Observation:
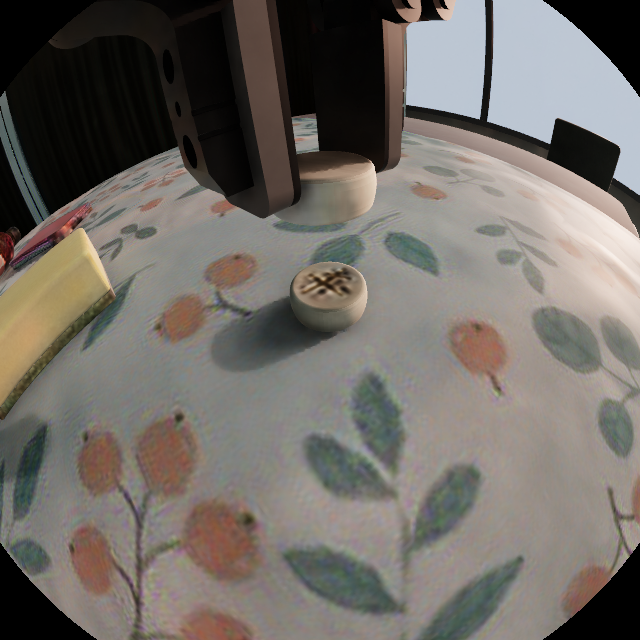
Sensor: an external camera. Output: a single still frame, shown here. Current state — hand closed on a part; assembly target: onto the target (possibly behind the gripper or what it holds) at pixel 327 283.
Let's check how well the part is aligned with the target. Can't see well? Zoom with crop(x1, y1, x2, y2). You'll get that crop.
crop(180, 110, 440, 370)
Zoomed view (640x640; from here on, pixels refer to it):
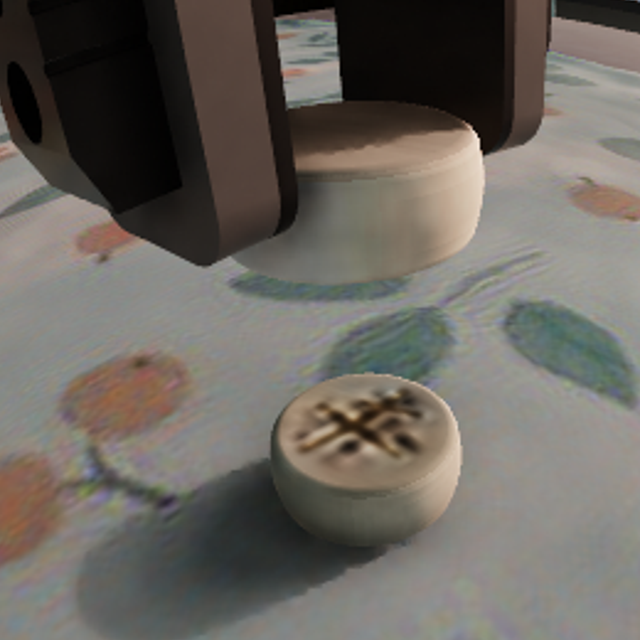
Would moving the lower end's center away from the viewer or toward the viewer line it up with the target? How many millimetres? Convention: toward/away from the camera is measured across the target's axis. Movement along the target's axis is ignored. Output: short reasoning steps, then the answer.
Lower end at (348, 228), target at (363, 425)
Gap along the axis ≈ 28.5 mm
Pushed straight on, it lands at (363, 447)
Its miss has a component of 21.3 px toward the viewer
Scale that way ≈ 5.39 px/mm
Offset = 21.3 / 5.39 = 4.0 mm
Answer: away, 4.0 mm
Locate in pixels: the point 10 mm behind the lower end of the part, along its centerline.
(341, 130)
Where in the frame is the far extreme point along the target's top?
(359, 369)
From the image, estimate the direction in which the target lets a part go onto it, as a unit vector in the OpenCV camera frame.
[0.07, 0.66, 0.75]
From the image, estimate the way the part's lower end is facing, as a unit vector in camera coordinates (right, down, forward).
[0.07, 0.64, 0.76]
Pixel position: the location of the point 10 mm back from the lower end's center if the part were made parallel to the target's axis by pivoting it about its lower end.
(341, 129)
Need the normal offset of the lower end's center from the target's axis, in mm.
3.9 mm
